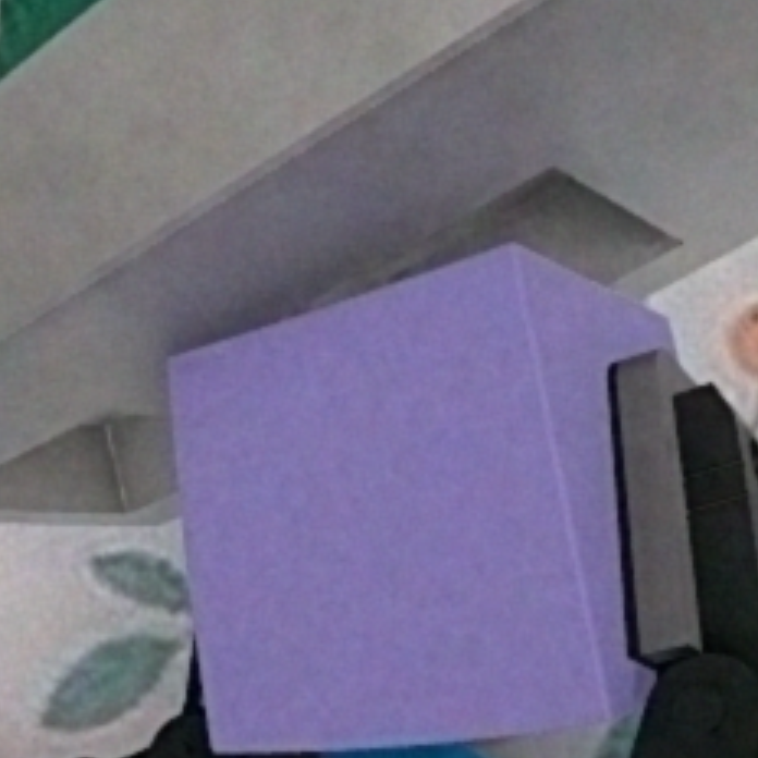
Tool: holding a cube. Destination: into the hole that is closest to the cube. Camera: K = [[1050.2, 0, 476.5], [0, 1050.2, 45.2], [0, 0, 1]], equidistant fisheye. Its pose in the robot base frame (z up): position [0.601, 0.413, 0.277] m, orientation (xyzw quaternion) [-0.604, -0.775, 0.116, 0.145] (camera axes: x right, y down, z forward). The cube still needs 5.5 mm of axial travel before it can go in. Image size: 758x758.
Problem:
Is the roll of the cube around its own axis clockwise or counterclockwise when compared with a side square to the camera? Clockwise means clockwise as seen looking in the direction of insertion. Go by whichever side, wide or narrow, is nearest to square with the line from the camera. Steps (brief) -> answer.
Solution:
Across its leading end, its midline runs from (286, 384) to (604, 284)
Square to the camera, that would run from (248, 367) to (617, 307)
So it's rolled about 29° counterclockwise
Answer: counterclockwise
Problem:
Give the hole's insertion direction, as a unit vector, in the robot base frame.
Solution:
[-0.82, -0.52, -0.23]
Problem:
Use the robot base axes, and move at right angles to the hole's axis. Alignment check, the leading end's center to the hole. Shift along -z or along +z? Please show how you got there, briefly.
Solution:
Move right ≈ 7.0 mm, along [-0.55, 0.83, 0.09]
Move farther from the camera ≈ 4.4 mm, along [0.14, 0.20, -0.97]
z: 7.0 × 0.09 + 4.4 × -0.97 = -3.6 mm
Answer: -z
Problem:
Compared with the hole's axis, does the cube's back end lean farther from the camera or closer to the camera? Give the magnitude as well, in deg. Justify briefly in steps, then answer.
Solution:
If it were straight, the cube would be seen about 73° from end-on
It's seen about 75° from end-on
Its back end leans 75 - 73 = 2° farther from the camera, so its leading end points closer to the camera
Answer: 2° farther
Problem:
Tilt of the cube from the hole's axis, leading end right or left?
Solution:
right
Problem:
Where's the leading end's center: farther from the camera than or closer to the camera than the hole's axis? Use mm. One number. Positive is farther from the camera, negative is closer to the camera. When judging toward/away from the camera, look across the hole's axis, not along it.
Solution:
-4.4
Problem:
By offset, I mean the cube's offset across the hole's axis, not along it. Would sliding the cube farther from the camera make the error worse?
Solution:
No
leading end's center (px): (433, 340)
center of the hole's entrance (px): (471, 296)
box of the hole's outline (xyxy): [218, 165, 684, 381]
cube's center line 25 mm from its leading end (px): (465, 523)
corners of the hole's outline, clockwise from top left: (218, 351), (552, 165), (684, 243), (418, 381)
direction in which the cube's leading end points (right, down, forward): [-0.17, -0.84, 0.51]
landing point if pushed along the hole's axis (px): (420, 304)
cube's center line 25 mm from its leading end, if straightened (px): (497, 514)
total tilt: 10°
